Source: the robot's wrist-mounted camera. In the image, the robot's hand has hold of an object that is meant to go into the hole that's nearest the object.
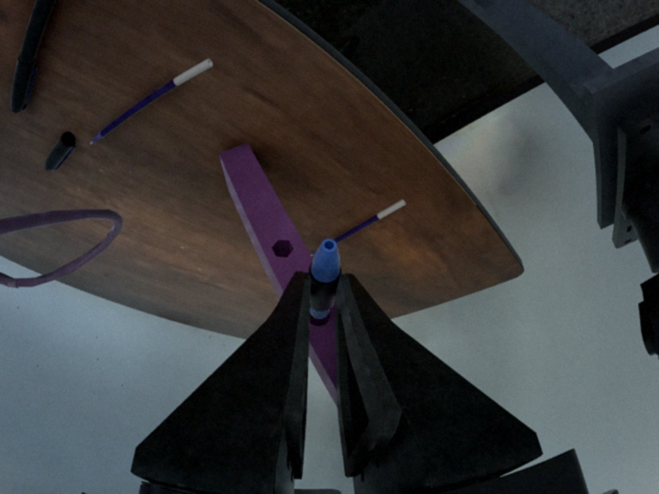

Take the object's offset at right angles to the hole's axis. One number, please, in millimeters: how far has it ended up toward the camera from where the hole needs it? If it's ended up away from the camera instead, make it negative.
+2.0 mm

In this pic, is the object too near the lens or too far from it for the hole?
Too near

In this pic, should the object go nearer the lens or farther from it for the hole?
Farther
